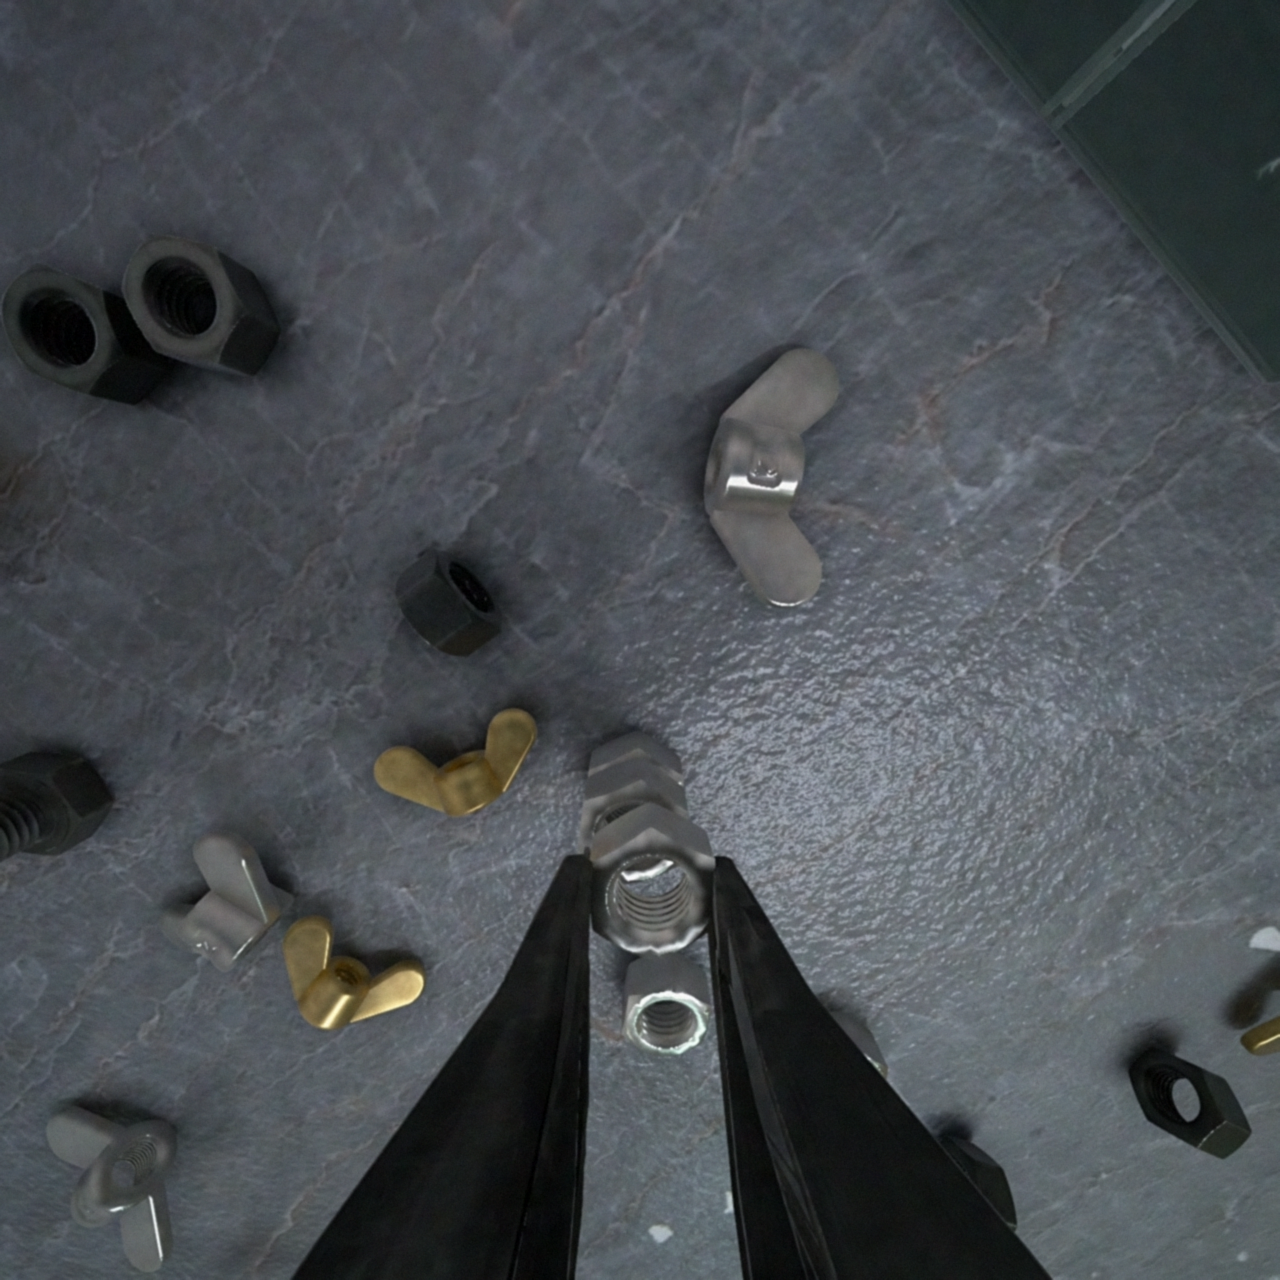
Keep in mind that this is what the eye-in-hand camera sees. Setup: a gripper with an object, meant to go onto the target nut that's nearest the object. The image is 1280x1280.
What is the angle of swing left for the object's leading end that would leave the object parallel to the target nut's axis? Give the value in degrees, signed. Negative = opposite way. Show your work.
Leading end at (651, 860)
10 mm back along its center line: (652, 889)
If it were straight, that would be at (652, 894)
The difference has a component of 0.2 px left
At about 5.25 px/mm, that's 0.2 / 5.25 = 0.0 mm
Its rear end leans asin(0.0 / 10) = 0° that way
Answer: 0

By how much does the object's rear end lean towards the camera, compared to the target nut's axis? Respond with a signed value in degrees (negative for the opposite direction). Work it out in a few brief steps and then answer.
If it were straight, the object would be seen about 37° from end-on
It's seen about 31° from end-on
Its rear end leans 37 - 31 = 6° towards the camera, so its leading end points away from the camera
Answer: 6

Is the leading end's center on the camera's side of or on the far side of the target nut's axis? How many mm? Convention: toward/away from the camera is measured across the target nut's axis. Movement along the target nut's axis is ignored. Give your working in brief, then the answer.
Leading end at (651, 860), target nut at (632, 837)
Gap along the axis ≈ 5.4 mm
Pushed straight on, it lands at (650, 844)
Its miss has a component of 7.3 px away from the camera
Scale that way ≈ 3.98 px/mm
Offset = 7.3 / 3.98 = 1.8 mm
Answer: Far side, 1.8 mm

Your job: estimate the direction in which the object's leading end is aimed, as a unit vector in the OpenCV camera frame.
[-0.01, -0.12, 0.99]

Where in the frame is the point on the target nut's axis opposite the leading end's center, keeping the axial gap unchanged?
(632, 853)

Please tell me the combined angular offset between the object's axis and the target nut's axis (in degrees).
7 degrees

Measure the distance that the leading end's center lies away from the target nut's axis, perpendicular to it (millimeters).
4.3 mm
